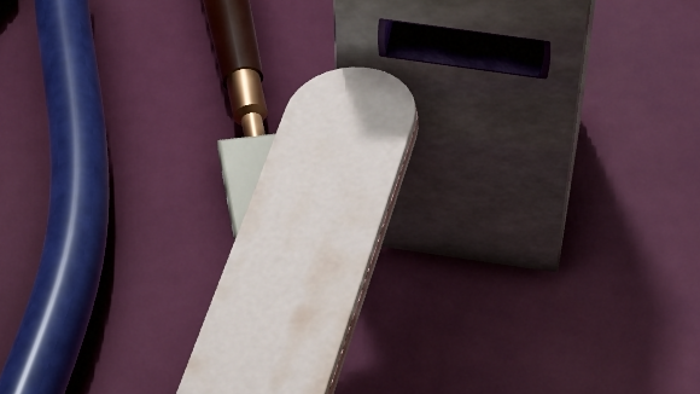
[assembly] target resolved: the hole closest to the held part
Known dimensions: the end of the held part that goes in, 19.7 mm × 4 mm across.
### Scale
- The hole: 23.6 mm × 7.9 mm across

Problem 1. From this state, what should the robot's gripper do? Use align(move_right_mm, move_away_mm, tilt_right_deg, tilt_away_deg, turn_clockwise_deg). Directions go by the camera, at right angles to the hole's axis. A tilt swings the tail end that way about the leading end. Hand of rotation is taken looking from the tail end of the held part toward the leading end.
align(13.0, -7.7, 5, 1, 8)
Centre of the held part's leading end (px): x=367, y=75
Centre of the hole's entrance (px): x=463, y=48
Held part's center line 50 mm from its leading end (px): x=271, y=345
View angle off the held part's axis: 50°
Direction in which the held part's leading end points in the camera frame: [0.25, -0.73, 0.64]
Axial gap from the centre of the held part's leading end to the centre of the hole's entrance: 2.5 mm
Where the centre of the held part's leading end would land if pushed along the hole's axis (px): x=370, y=62
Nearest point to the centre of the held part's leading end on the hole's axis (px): x=460, y=61
